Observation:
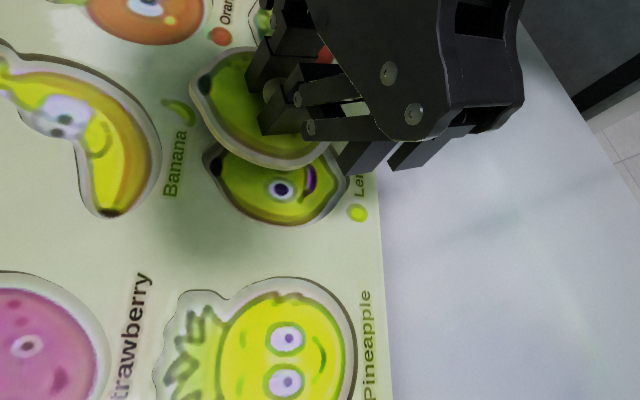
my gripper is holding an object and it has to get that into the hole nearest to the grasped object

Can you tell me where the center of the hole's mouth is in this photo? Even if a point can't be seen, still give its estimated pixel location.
(281, 166)
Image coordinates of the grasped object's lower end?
(269, 109)
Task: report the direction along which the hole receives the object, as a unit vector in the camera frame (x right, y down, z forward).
[-0.35, 0.37, 0.86]
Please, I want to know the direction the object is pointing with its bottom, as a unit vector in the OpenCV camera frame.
[-0.47, 0.30, 0.83]
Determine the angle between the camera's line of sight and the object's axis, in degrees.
38°
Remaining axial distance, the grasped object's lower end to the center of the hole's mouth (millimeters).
11.2 mm
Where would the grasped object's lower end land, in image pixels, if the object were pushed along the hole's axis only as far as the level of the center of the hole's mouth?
(263, 125)
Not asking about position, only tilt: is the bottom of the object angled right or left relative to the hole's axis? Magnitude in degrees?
Left, 8°
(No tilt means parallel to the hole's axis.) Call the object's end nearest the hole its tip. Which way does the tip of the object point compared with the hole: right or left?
Left
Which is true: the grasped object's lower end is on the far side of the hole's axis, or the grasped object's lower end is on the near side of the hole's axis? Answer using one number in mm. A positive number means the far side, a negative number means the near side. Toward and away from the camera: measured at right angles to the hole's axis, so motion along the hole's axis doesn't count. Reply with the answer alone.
13.6
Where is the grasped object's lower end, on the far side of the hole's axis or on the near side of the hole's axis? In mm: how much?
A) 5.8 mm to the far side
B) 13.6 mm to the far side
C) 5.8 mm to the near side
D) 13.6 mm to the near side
B
